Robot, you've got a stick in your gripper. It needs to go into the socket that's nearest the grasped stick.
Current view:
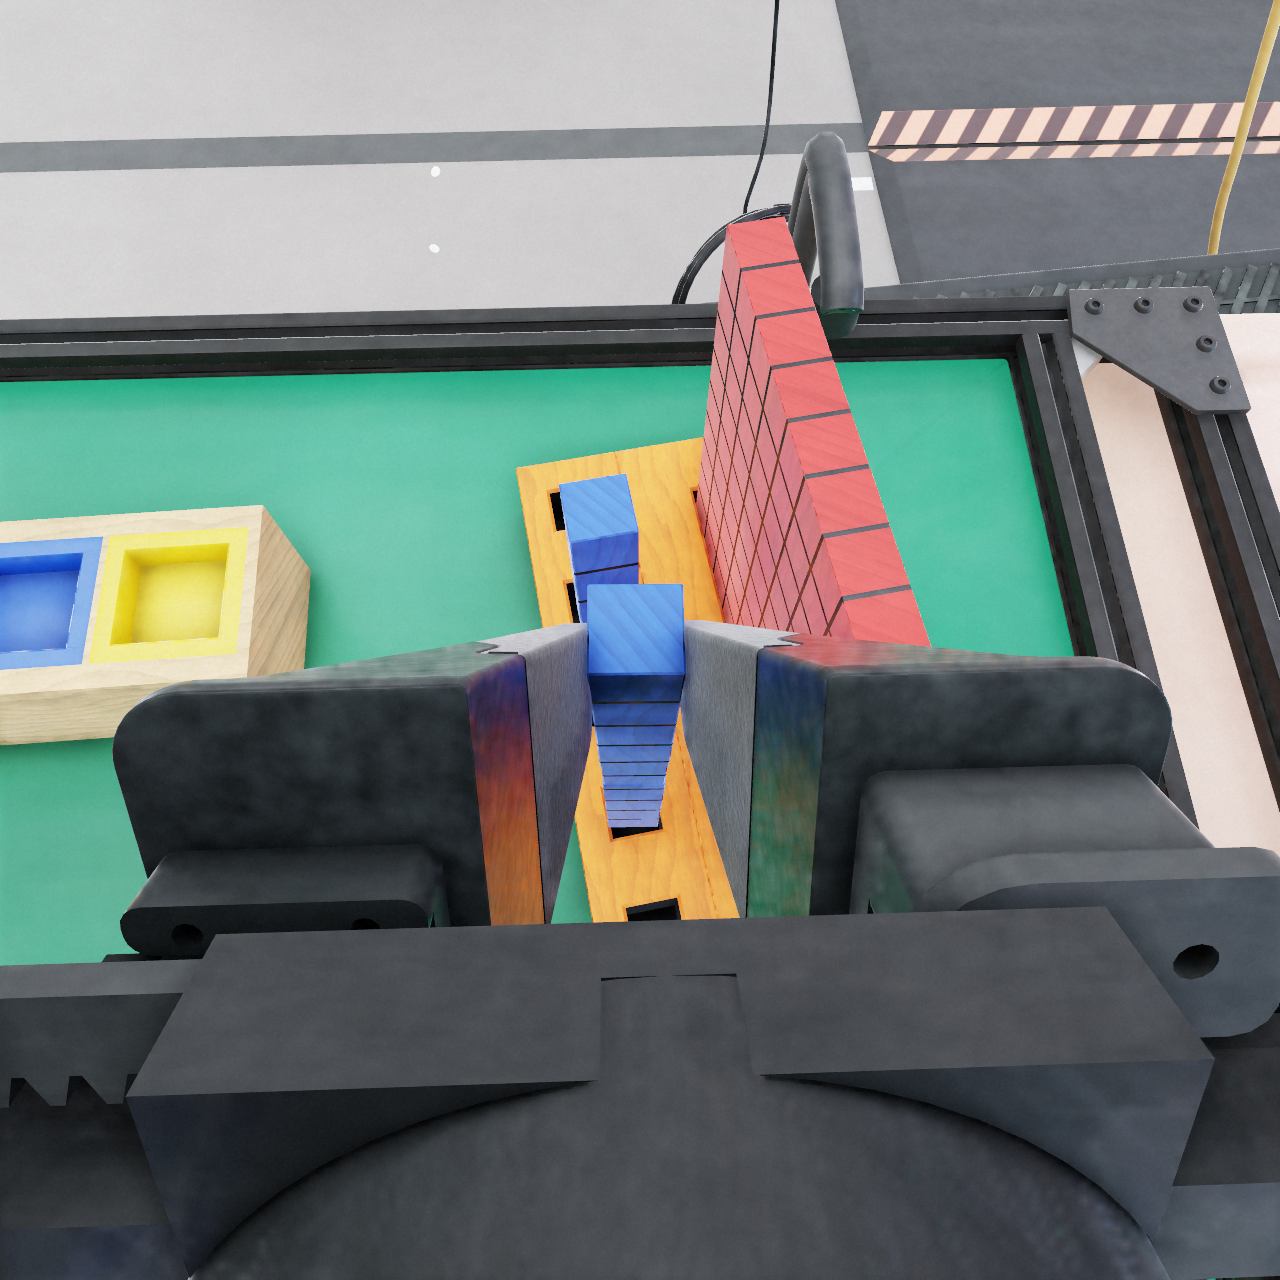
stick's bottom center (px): (632, 802)
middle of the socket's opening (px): (633, 808)
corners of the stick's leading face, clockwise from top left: (608, 778), (656, 778), (657, 826), (608, 827)
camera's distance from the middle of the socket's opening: 28.4 cm
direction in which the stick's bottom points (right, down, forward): [-0.01, 0.35, 0.94]
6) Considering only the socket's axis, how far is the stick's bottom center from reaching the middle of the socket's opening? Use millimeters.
Hard to tell from nearly end-on: probably 0 to 25 mm. A look from the side would help.
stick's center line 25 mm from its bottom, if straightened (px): (632, 781)
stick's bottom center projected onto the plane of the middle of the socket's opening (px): (633, 815)
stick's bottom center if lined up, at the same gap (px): (632, 795)
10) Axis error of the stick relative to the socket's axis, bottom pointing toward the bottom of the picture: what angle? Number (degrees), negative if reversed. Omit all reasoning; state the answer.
-2
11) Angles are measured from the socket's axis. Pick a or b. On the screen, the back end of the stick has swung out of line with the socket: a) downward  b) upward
a
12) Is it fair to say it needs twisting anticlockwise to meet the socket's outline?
Yes
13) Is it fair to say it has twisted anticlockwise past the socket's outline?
No
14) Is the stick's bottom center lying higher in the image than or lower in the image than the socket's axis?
lower
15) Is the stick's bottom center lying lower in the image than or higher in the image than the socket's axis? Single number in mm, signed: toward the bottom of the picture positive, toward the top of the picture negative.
2.1
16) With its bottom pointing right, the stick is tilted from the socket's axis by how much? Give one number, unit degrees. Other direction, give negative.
-1
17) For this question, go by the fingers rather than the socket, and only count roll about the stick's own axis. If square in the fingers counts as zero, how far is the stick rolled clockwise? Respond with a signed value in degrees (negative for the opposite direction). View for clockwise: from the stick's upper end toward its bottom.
1
